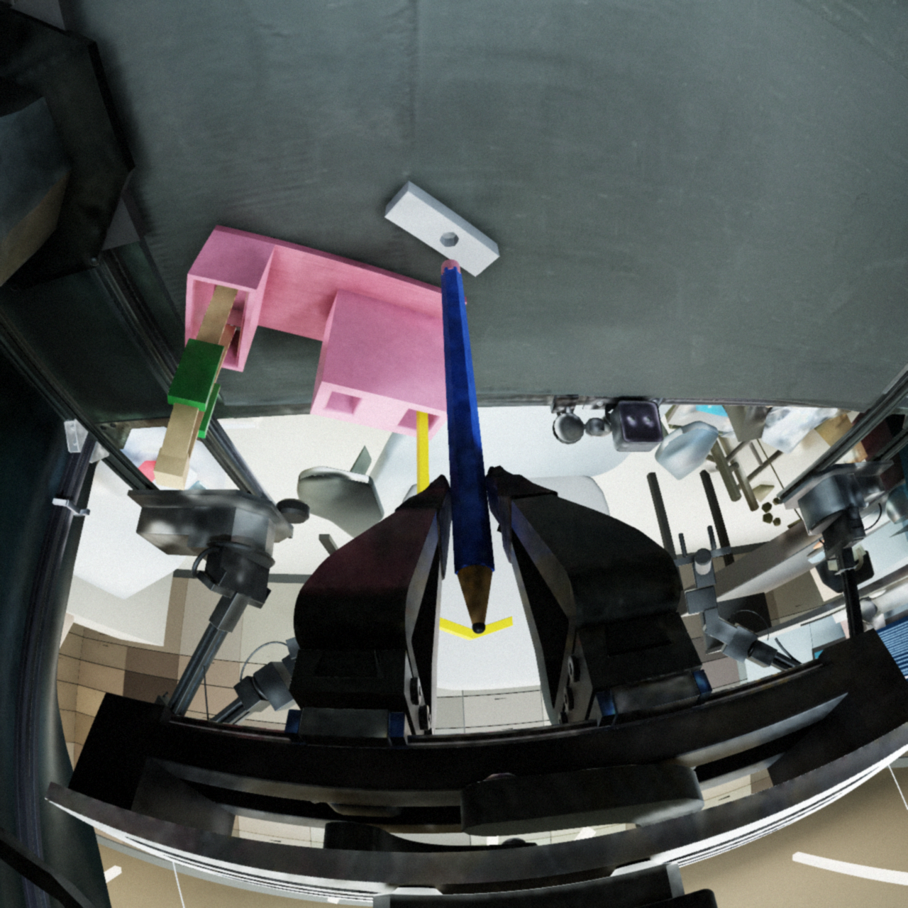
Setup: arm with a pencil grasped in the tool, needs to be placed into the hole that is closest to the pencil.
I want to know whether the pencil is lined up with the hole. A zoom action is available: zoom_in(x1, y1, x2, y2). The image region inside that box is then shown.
zoom_in(390, 200, 500, 310)
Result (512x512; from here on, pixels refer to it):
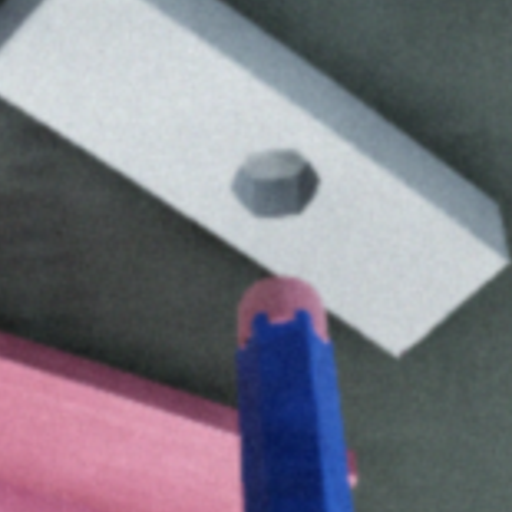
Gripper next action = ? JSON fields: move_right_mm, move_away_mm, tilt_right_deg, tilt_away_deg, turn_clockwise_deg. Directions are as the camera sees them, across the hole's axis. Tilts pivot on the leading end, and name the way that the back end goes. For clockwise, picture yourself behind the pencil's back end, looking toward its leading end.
{"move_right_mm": 0.5, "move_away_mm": 2.6, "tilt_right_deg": 0, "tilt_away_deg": 10, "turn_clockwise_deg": 0}
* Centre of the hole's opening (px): (275, 183)
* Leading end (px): (280, 310)
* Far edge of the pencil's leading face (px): (283, 348)
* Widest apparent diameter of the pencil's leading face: 87 px
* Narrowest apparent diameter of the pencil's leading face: 76 px
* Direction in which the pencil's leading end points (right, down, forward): [-0.04, -0.76, 0.65]
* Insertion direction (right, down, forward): [-0.05, -0.86, 0.52]
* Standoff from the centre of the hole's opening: 33.6 mm
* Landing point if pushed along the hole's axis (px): (270, 168)
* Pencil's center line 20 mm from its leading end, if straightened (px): (287, 410)
